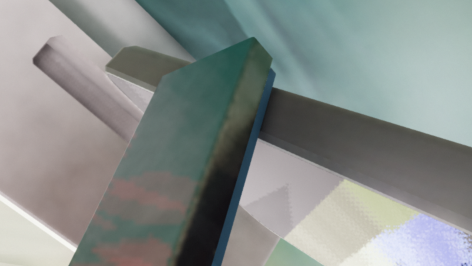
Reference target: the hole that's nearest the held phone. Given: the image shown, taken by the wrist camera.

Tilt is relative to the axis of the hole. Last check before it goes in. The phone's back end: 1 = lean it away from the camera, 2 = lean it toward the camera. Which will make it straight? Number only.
1

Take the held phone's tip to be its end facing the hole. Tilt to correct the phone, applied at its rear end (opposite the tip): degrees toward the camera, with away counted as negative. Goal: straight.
-3°

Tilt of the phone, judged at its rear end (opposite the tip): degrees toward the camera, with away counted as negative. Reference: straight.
3°

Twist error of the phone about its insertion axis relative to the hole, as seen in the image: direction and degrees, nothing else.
clockwise 2°

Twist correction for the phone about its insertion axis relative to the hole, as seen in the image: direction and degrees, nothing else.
counterclockwise 2°

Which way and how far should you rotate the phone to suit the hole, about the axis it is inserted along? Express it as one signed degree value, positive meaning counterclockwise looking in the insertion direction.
+2°

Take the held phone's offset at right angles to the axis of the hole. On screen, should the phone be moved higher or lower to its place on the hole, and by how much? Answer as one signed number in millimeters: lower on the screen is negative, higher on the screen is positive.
+1 mm

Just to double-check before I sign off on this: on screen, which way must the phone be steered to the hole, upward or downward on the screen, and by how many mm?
Upward, 1 mm

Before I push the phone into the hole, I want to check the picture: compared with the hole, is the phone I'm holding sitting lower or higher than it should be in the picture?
lower

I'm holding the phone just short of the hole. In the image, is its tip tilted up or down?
Up

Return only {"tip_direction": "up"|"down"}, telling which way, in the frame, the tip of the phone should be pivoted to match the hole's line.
{"tip_direction": "down"}

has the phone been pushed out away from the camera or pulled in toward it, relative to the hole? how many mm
pushed out away from the camera, 10 mm

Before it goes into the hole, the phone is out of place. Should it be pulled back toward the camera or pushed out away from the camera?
Pulled back

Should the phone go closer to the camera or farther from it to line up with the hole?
Closer
